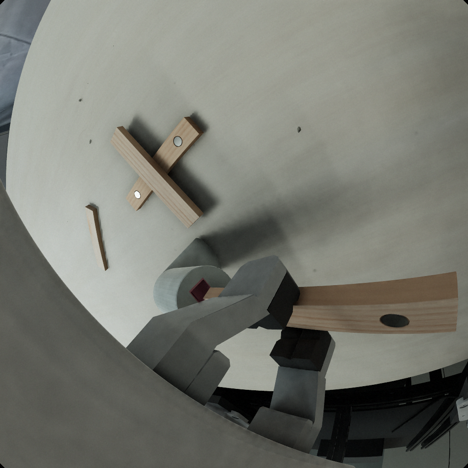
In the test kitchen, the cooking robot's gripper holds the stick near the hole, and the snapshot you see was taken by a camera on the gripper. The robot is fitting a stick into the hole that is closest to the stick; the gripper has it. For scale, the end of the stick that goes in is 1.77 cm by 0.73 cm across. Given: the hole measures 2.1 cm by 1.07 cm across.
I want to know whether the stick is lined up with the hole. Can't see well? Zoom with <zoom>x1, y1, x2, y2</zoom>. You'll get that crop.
<zoom>180, 250, 280, 350</zoom>
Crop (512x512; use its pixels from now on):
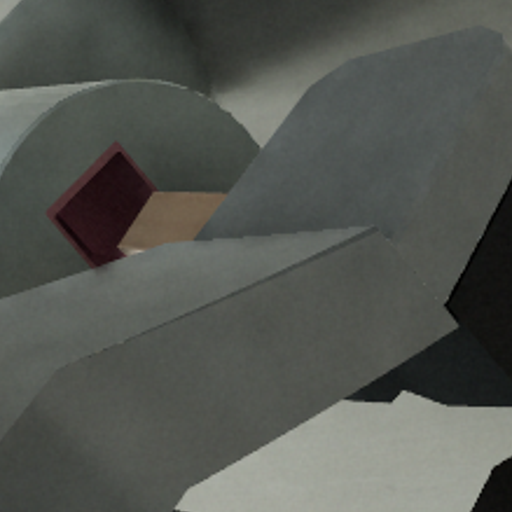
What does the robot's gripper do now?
Swing the stick's rear end 2 deg down in the image, pivoting on its leading end. Turn it 9 deg clockwise, as seen from its rear end. Move the stick 1.8 mm closer to the camera. Then push it straight in.
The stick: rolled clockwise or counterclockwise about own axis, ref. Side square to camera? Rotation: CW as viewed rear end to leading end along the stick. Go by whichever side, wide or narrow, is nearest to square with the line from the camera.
clockwise
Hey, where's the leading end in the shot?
(193, 267)
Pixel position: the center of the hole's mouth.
(145, 252)
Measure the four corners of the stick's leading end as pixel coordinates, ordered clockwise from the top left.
(152, 190), (265, 285), (232, 339), (115, 247)
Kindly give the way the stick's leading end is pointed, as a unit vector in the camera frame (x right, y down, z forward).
[-0.58, 0.19, 0.79]
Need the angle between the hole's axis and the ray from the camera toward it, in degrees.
28 deg
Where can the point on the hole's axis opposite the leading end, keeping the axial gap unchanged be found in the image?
(179, 258)
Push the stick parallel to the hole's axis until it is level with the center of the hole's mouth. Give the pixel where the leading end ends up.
(158, 260)
